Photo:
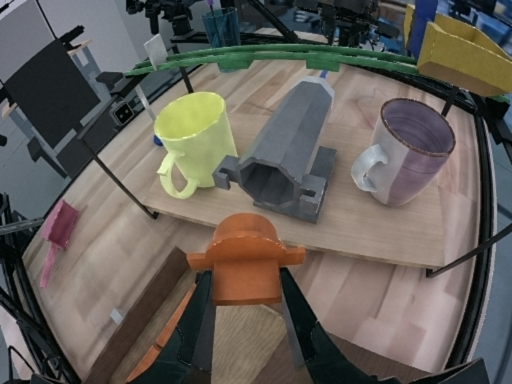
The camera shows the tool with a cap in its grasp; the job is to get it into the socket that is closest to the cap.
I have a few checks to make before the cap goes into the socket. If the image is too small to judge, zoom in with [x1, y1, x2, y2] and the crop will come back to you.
[170, 150, 390, 370]
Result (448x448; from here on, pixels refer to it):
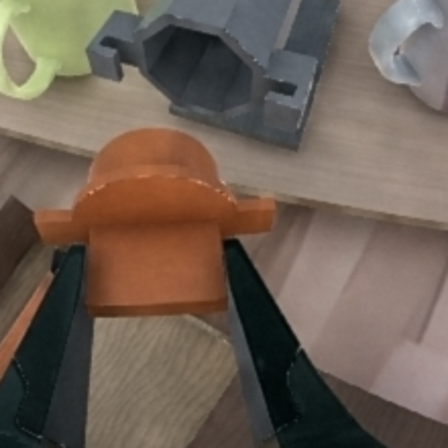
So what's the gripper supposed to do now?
Swing the cap's back end 21° to the left and 20° further from the camera, pivoting on its leading end. Move the cap 2.3 mm to the left. Then slide it straight in.
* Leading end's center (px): (153, 169)
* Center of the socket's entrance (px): (196, 71)
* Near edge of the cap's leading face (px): (167, 126)
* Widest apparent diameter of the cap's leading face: 121 px
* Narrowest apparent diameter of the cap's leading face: 79 px
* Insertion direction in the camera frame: [0.40, -0.72, 0.57]
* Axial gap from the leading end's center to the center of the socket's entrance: 40.5 mm
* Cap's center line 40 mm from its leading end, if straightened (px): (92, 286)
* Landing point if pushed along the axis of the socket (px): (202, 74)
